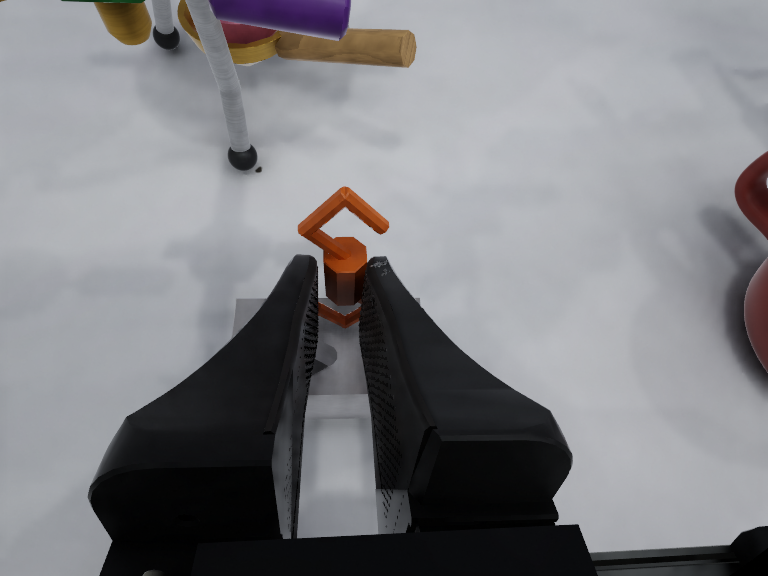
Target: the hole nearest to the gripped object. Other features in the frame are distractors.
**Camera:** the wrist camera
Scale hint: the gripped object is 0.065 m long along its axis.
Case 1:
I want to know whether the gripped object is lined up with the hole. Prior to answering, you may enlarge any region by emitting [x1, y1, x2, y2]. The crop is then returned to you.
[160, 110, 500, 450]
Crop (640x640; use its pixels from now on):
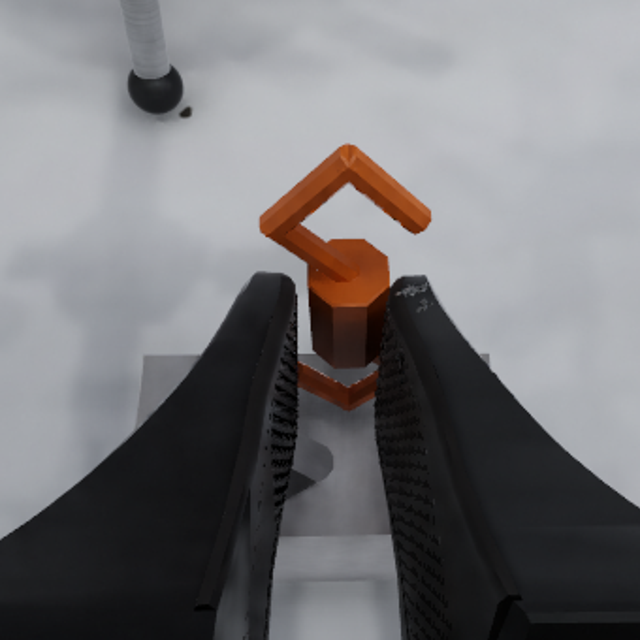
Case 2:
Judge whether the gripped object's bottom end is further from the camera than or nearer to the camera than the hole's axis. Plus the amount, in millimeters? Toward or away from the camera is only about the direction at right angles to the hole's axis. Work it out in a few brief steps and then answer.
Lower end at [348, 403], hole at [255, 463]
Gap along the axis ≈ 2.4 mm
Pushed straight in, it lands at [348, 408]
Its miss has a component of 39.3 px further from the camera
Scale that way ≈ 5.39 px/mm
Offset = 39.3 / 5.39 = 7.3 mm
Final answer: further, 7.3 mm
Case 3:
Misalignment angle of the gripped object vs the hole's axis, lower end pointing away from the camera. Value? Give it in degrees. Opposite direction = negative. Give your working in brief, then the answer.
Lower end at [348, 403]
50 mm back along its center line: [348, 233]
If it were straight, that would be at [347, 252]
The difference has a component of 19.4 px further from the camera
At about 6.82 px/mm, that's 19.4 / 6.82 = 2.8 mm
Its rear end leans asin(2.8 / 50) = 3° that way, so its lower end points nearer to the camera
Final answer: -3
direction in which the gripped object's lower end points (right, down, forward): [-0.07, 0.50, 0.86]
